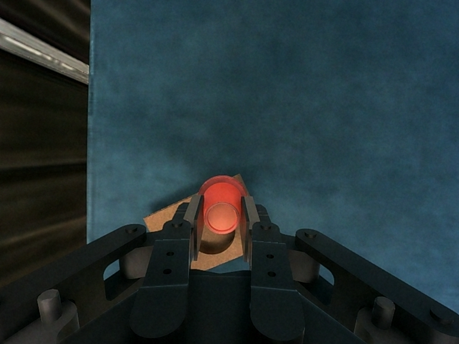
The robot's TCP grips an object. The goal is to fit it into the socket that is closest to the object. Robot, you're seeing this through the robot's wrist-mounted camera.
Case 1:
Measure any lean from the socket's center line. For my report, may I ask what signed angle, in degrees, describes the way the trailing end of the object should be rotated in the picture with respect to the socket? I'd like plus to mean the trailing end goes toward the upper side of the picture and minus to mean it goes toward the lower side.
+11°
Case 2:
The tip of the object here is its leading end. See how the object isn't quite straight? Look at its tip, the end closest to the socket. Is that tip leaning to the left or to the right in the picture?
Left
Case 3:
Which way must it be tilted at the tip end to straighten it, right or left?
right
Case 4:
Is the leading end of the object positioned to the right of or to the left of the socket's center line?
Right
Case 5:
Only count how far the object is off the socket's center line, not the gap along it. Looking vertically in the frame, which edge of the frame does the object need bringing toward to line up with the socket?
The bottom edge
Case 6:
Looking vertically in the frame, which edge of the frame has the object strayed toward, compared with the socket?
The top edge
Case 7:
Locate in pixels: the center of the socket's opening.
[210, 230]
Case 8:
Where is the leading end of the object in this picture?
[222, 198]
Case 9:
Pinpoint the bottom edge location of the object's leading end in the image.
[222, 221]
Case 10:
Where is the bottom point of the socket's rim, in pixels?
[210, 254]
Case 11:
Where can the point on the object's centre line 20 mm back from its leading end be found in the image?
[222, 210]
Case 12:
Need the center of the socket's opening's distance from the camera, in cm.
18.9 cm
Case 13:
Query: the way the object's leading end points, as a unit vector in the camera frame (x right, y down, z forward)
[-0.02, -0.25, 0.97]
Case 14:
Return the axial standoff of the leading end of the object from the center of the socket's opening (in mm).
6.3
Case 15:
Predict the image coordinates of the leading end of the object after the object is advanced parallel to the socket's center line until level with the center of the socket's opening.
[223, 197]
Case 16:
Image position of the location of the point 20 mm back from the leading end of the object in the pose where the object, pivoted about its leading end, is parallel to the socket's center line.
[217, 204]
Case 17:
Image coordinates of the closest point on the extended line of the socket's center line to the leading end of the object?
[208, 232]
